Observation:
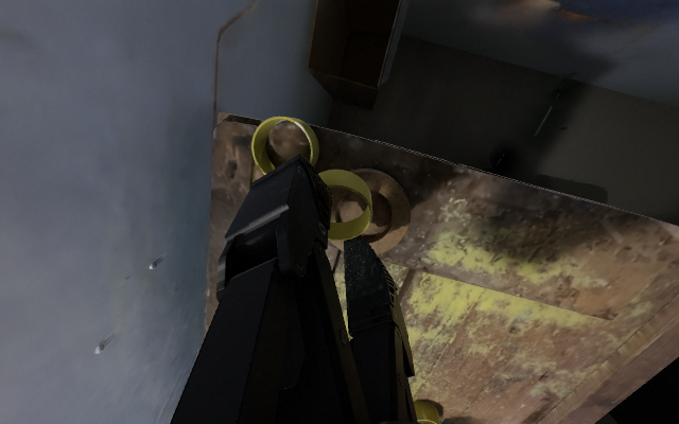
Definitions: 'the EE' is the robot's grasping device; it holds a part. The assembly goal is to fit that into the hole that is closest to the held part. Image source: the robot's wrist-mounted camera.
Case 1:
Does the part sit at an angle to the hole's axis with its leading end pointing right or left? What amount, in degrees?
3.9° left
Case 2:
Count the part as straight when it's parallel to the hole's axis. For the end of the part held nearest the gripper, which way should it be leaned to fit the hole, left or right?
left
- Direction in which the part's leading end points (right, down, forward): [0.05, -0.64, 0.77]
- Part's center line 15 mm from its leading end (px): (336, 211)
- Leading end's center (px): (337, 199)
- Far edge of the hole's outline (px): (360, 243)
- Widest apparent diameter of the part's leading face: 67 px
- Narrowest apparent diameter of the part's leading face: 54 px
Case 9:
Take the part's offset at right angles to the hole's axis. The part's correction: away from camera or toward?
Away from the camera.
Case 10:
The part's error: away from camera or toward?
Toward the camera.
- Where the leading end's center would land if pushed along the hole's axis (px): (340, 191)
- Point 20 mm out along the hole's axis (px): (364, 226)
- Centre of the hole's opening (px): (364, 217)
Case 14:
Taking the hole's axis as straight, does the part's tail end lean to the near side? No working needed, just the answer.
No
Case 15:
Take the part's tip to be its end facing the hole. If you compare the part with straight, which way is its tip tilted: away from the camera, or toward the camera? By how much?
Toward the camera, 18.6 degrees
